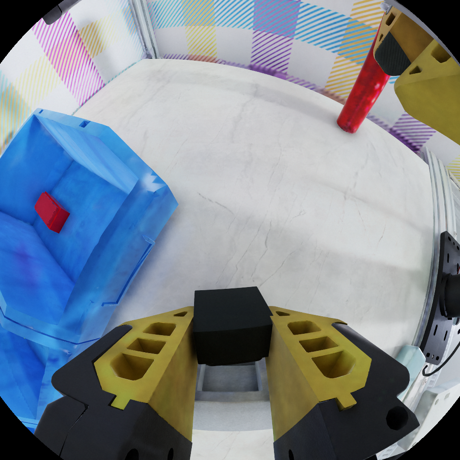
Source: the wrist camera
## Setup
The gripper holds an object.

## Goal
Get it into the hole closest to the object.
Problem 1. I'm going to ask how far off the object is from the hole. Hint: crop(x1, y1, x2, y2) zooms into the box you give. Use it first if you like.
crop(180, 290, 340, 450)
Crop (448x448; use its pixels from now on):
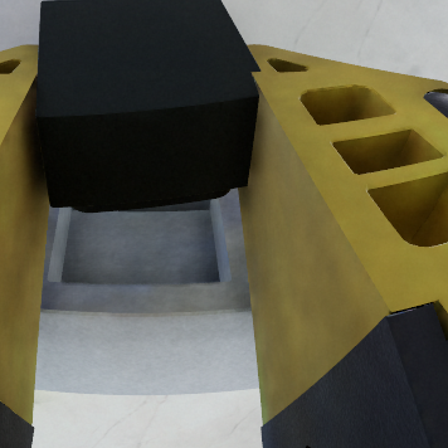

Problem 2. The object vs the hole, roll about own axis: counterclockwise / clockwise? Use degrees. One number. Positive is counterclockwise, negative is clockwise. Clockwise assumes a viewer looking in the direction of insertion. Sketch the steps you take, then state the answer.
Across its leading end, its midline runs from [66, 158] to [216, 144]
Matched to the hole, that would run from [66, 151] to [218, 151]
So it's rolled about 8° counterclockwise
Final answer: 8

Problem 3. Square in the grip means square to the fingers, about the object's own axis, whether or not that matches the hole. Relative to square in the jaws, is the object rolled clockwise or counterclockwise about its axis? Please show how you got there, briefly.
Across its leading end, its midline runs from [66, 158] to [216, 144]
Square in the fingers, that would run from [66, 151] to [217, 150]
So it's rolled about 8° counterclockwise
Final answer: Counterclockwise

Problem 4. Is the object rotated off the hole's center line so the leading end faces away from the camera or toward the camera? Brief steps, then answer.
Leading end at [142, 153]
20 mm back along its center line: [141, 65]
If it were straight, that would be at [141, 61]
The difference has a component of 4.5 px toward the camera
At about 3.27 px/mm, that's 4.5 / 3.27 = 1.4 mm
Its back end leans asin(1.4 / 20) = 4° that way, so its leading end points away from the camera
Final answer: Away

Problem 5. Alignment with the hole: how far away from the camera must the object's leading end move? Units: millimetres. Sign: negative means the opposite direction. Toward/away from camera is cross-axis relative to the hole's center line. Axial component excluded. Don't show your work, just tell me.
1.9

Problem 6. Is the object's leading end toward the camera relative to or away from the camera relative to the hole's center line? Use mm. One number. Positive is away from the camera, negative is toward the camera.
-1.9
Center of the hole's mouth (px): [139, 222]
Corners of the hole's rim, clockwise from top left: [66, 168], [213, 168], [232, 281], [46, 281]
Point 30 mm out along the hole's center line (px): [137, 110]
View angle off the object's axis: 45°
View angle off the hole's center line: 41°
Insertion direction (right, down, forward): [0.01, 0.99, 0.14]
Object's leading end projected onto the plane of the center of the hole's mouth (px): [143, 229]
